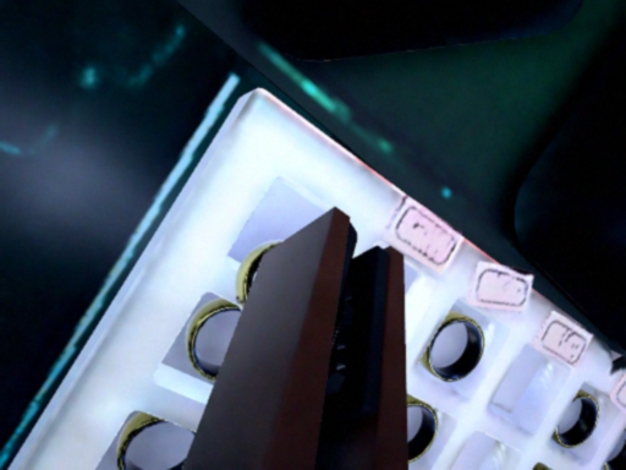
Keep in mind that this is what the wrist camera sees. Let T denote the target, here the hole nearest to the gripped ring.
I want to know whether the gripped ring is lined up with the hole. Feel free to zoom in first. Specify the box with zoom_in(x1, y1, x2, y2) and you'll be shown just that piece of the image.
zoom_in(100, 60, 450, 410)
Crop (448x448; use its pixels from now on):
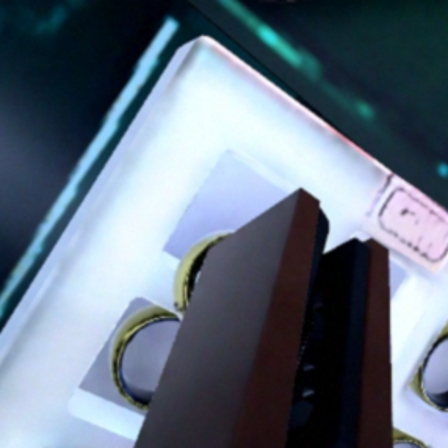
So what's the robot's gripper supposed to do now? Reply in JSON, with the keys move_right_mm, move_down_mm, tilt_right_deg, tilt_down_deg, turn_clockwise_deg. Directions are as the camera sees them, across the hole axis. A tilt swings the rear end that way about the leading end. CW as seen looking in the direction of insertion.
{"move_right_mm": 5.7, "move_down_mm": -9.9, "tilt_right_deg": -8, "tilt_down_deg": 6, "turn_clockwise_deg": 0}
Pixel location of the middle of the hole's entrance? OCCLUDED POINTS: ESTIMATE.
(246, 233)
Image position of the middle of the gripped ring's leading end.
(226, 286)
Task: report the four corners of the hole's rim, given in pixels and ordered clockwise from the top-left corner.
(228, 143), (328, 211), (264, 317), (157, 258)
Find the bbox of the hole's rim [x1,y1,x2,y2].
[157, 143, 328, 317]
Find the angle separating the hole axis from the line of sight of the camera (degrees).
21 deg
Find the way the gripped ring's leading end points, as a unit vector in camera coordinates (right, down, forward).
[-0.46, -0.06, 0.89]
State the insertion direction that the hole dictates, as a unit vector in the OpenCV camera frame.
[-0.34, -0.18, 0.92]
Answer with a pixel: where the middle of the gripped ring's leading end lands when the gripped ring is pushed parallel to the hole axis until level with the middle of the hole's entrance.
(221, 281)
